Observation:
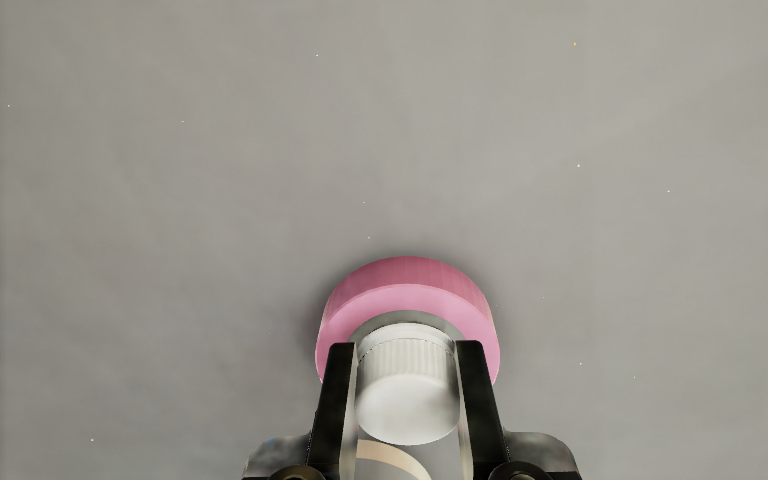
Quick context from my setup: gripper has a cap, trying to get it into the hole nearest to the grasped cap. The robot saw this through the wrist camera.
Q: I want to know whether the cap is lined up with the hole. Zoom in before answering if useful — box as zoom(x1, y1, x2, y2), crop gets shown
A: zoom(300, 220, 560, 480)
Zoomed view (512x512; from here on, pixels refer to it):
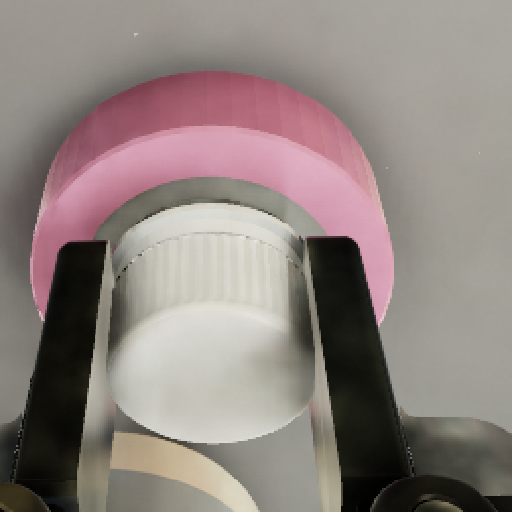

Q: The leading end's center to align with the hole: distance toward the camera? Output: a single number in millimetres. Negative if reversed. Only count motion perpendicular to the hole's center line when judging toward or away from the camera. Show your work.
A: Leading end at [210, 277], hole at [210, 282]
Gap along the axis ≈ 9.8 mm
Pushed straight in, it lands at [210, 230]
Its miss has a component of 51.9 px toward the camera
Scale that way ≈ 5.65 px/mm
Offset = 51.9 / 5.65 = 9.2 mm
Answer: -9.2

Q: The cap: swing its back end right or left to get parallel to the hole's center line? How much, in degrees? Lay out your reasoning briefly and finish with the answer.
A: Leading end at [210, 277]
10 mm back along its center line: [212, 339]
If it were straight, that would be at [211, 331]
The difference has a component of 1.0 px right
At about 8.19 px/mm, that's 1.0 / 8.19 = 0.1 mm
Its back end leans asin(0.1 / 10) = 1° that way, so its leading end points left
Answer: Left, 1 deg

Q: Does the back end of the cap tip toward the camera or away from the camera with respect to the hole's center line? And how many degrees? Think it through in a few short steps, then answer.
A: If it were straight, the cap would be seen about 40° from end-on
It's seen about 48° from end-on
Its back end leans 48 - 40 = 8° away from the camera, so its leading end points toward the camera
Answer: Away, 8 deg
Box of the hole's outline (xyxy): [108, 198, 314, 359]
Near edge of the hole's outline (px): [210, 198]
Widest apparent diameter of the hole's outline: 206 px
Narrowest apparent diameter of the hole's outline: 161 px
